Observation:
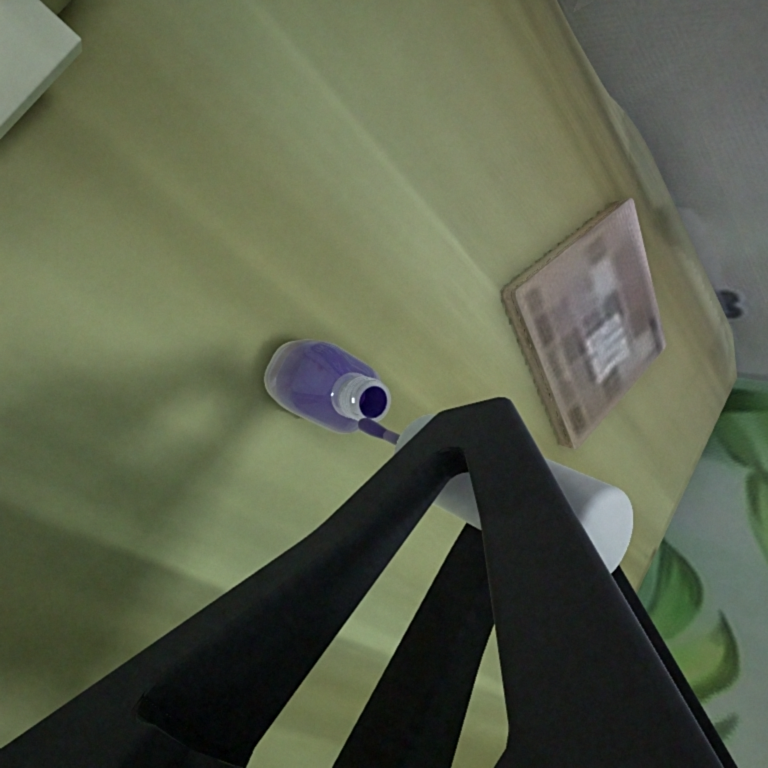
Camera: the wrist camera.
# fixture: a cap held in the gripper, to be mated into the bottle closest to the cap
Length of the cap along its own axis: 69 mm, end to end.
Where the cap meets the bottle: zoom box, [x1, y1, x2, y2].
[310, 360, 450, 500]
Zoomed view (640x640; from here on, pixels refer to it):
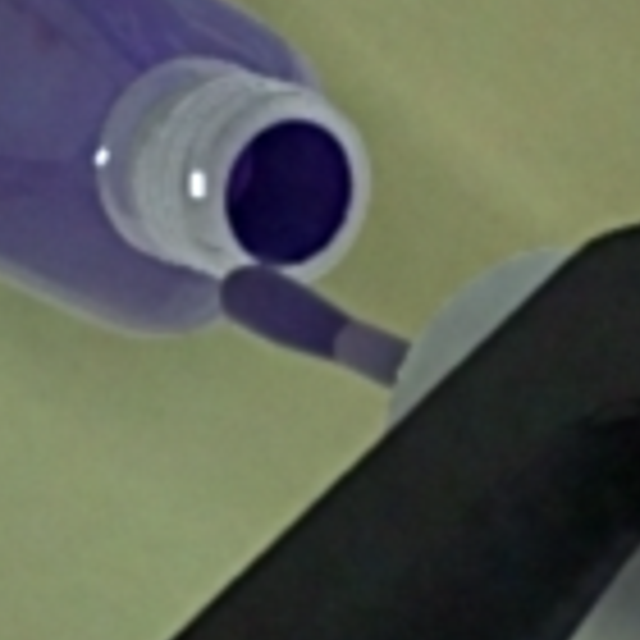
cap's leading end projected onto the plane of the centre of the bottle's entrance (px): (189, 269)
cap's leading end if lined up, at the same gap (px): (344, 211)
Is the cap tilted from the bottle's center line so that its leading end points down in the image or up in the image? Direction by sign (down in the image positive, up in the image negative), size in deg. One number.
-1
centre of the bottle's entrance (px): (291, 193)
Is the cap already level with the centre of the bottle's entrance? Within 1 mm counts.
no
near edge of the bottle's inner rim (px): (232, 169)
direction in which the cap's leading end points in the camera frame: [-0.53, -0.16, 0.83]
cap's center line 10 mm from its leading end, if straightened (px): (332, 330)
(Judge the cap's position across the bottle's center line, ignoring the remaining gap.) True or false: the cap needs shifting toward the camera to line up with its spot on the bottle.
False
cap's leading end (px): (239, 290)
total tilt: 1°
